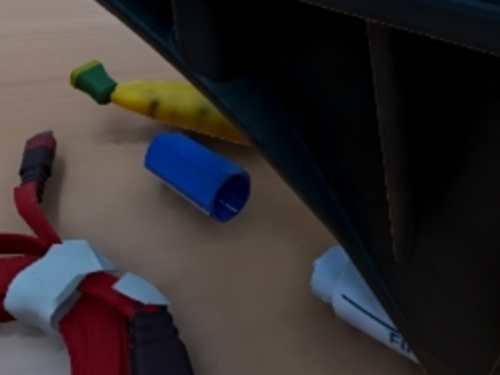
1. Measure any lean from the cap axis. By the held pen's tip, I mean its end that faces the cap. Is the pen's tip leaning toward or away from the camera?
It's leaning away from the camera.

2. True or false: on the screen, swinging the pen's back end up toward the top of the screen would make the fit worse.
True

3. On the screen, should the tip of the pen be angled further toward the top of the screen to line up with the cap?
Yes

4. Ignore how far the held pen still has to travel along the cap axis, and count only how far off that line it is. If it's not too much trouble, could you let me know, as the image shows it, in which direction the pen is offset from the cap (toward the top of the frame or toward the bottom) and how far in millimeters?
Toward the bottom of the frame, 2.9 mm
